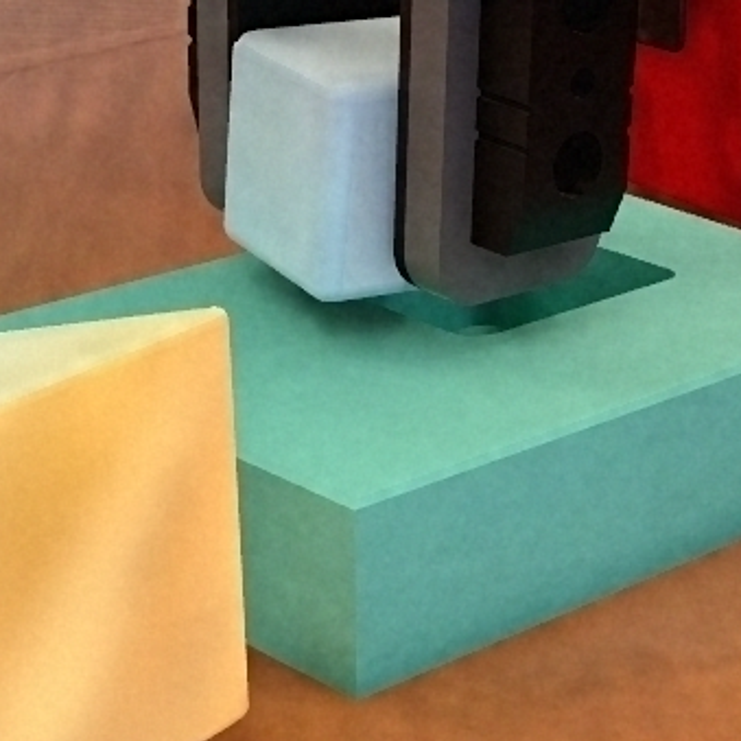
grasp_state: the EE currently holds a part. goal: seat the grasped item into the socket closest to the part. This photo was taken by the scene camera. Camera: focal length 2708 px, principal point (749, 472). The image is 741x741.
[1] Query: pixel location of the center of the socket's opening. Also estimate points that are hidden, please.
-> (483, 271)

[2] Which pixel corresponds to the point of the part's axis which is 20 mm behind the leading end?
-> (386, 65)

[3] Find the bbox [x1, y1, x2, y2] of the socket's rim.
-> [278, 210, 685, 340]

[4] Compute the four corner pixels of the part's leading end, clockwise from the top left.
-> (216, 237), (440, 207), (555, 274), (321, 310)

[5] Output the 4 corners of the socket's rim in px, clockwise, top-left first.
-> (278, 267), (492, 210), (685, 274), (472, 340)

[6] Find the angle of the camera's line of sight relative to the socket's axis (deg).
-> 71°

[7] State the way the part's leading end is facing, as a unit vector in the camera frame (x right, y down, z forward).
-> [-0.06, 0.92, 0.38]

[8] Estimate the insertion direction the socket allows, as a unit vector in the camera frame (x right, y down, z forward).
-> [-0.05, 0.92, 0.39]

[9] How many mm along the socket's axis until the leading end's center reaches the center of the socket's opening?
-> 4.4 mm

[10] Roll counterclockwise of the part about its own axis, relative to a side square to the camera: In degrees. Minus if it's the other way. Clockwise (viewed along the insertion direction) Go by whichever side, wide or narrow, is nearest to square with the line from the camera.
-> 27

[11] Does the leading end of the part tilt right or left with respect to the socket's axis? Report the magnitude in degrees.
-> left, 1°

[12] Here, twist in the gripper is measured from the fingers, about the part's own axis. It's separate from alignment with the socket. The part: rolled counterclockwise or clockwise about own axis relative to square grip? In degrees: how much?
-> clockwise, 14°

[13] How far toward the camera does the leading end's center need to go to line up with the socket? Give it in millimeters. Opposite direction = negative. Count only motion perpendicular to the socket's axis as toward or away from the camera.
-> -8.3

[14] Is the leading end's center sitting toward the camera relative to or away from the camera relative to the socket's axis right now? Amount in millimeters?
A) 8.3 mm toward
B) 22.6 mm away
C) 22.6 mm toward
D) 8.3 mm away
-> A

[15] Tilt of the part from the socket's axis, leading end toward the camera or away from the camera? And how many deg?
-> 0°

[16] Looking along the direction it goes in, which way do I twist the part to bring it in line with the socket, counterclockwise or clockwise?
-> Twist it 14° counterclockwise.

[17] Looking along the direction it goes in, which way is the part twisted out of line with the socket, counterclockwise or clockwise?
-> It's twisted 14° clockwise out of line.
